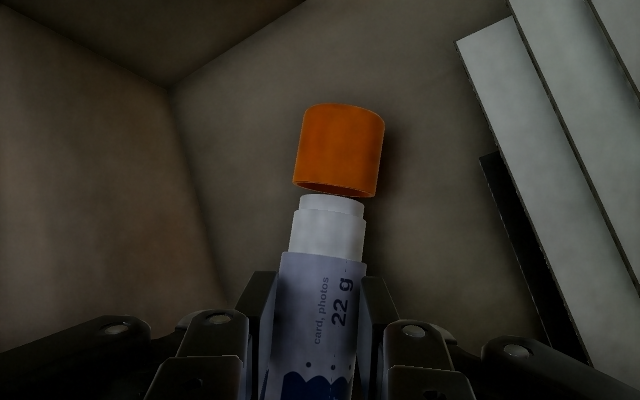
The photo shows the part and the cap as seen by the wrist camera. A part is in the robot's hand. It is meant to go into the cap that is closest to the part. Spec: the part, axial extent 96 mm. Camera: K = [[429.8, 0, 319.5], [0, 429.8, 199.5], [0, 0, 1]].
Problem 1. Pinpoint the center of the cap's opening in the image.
[333, 189]
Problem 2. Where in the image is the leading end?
[332, 202]
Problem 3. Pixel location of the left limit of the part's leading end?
[300, 198]
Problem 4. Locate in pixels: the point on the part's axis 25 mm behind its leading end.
[321, 280]
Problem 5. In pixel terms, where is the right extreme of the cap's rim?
[370, 195]
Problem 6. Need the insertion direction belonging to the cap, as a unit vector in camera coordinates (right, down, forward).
[0.16, -0.98, 0.08]
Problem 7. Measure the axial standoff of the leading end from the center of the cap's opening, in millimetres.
4.1 mm
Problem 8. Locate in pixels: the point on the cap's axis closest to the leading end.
[331, 202]
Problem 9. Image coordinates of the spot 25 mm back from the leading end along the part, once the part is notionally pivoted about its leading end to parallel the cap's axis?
[319, 280]
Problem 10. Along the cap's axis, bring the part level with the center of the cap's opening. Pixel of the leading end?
[334, 190]
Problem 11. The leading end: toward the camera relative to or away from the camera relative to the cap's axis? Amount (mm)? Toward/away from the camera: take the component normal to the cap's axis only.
Can't tell exactly from this view: probably between 4.0 mm toward and 8.0 mm away. I'd look again from closer, or from another side.
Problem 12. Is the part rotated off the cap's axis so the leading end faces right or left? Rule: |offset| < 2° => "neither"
neither
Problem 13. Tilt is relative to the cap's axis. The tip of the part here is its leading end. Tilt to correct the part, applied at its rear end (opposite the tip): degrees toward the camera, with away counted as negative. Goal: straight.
-7°
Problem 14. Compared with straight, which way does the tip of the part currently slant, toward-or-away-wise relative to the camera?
Away from the camera
